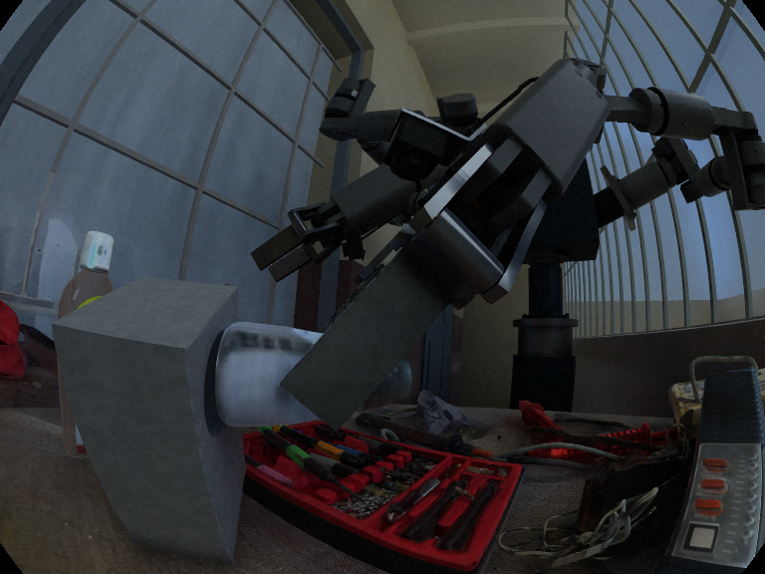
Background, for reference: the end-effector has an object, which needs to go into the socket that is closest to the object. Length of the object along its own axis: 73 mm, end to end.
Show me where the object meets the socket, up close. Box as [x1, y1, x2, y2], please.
[100, 170, 410, 480]
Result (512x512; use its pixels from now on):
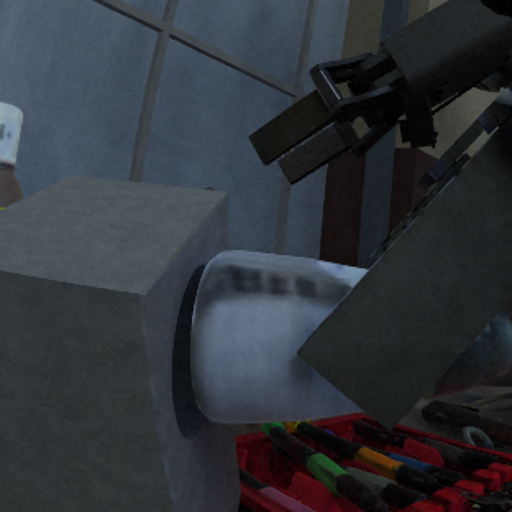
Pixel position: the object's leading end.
(210, 334)
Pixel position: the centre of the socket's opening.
(197, 351)
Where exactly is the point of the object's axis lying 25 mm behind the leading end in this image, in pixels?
(313, 342)
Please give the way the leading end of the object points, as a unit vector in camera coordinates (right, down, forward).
[-0.96, -0.08, -0.25]
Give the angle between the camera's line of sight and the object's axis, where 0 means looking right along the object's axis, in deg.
78 degrees
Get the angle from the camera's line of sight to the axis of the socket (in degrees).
77 degrees
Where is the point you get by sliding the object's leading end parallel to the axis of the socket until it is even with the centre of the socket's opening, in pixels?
(198, 332)
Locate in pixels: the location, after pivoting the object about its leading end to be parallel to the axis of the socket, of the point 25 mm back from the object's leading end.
(313, 344)
